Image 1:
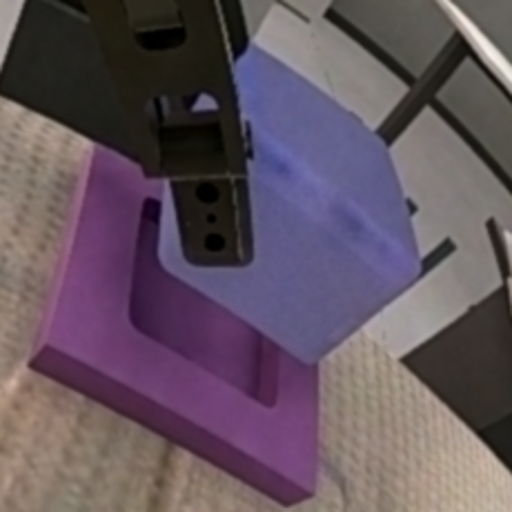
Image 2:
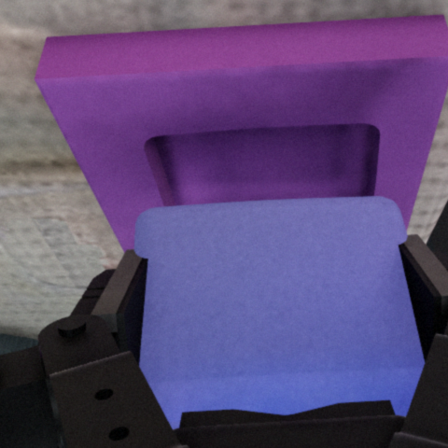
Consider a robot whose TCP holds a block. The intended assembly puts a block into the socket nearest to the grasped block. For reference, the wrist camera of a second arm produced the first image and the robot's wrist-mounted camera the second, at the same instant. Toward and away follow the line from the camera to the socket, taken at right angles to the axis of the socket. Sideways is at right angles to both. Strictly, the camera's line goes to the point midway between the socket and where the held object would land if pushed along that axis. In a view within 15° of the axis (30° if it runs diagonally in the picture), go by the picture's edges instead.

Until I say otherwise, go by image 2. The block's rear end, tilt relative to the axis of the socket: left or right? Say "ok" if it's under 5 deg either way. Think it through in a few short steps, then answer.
Leading end at [270, 257]
30 mm back along its center line: [276, 355]
If it were straight, that would be at [274, 355]
The difference has a component of 1.2 px right
At about 3.62 px/mm, that's 1.2 / 3.62 = 0.3 mm
Its rear end leans asin(0.3 / 30) = 1° that way, so its leading end points left
Final answer: ok

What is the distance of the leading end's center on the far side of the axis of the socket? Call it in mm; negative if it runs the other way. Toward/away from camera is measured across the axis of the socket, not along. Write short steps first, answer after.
Image 2: leading end at [270, 257], socket at [268, 195]
Image 1: leading end at [241, 248], socket at [212, 294]
Let g be the gap along the axis, d the offset away from image 2's camera, and s the offset to the right in image 2
s ≈ 0.0 mm
In image 2 it looks 19.1 mm out along the axis: 0.84 g + 0.55 d = 19.1
In image 1 it looks -4.4 mm across the axis (down is positive): 0.88 d - 0.48 s = -4.4
Solving: g = 26.0 mm, d = -5.0 mm
Final answer: -5.0

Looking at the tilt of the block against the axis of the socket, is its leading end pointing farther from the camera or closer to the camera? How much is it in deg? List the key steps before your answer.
If it were straight, the block would be seen about 63° from end-on
It's seen about 63° from end-on
Its rear end leans 63 - 63 = 0°
Final answer: 0 deg

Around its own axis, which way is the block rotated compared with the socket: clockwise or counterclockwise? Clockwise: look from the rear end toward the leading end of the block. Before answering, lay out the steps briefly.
Across its leading end, its midline runs from [158, 262] to [382, 252]
Matched to the socket, that would run from [158, 264] to [383, 250]
So it's rolled about 2° clockwise
Final answer: clockwise
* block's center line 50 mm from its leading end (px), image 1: [326, 154]
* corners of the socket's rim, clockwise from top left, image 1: [143, 189], [277, 272], [277, 415], [122, 323]
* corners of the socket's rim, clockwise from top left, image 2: [138, 134], [387, 120], [365, 240], [179, 250]
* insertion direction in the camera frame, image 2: [-0.04, -0.79, 0.61]
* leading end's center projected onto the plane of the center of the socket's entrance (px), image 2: [268, 187]
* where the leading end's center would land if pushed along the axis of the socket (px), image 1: [202, 287]
